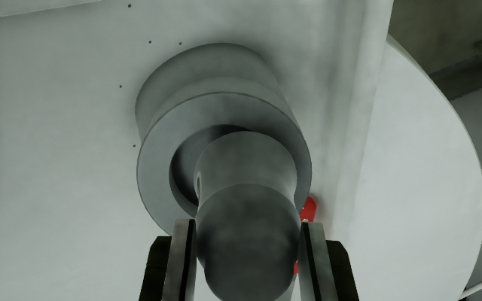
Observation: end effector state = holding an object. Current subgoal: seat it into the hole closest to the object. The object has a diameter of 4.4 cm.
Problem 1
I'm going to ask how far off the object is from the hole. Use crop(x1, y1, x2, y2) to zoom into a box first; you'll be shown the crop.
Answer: crop(140, 31, 410, 301)
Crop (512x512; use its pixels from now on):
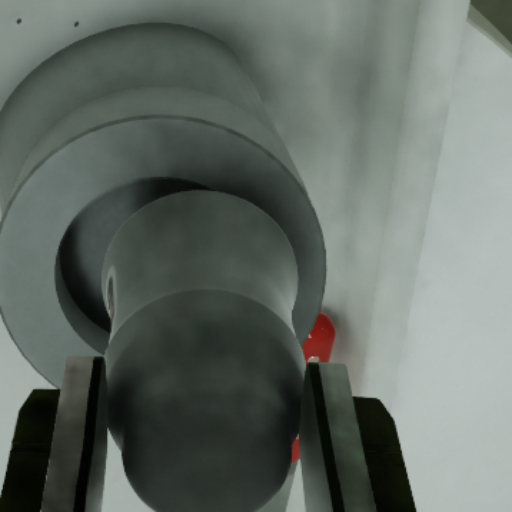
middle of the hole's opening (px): (160, 277)
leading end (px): (199, 279)
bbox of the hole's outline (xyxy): [54, 177, 265, 370]
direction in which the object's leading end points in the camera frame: [-0.01, -0.39, 0.92]
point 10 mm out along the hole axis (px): (160, 295)
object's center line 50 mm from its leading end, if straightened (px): (211, 390)
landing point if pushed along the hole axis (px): (199, 273)

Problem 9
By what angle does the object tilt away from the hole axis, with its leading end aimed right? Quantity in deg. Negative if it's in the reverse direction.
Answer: 1.4

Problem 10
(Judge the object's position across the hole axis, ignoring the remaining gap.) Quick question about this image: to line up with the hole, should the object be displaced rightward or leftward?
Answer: It should be displaced leftward.

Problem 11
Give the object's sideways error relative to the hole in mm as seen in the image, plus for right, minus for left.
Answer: +8.8 mm

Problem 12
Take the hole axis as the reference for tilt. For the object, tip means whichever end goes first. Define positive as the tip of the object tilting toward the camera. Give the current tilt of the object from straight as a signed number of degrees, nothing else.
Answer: 2.3

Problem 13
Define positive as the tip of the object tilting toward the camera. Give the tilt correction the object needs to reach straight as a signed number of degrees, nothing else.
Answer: -2.3
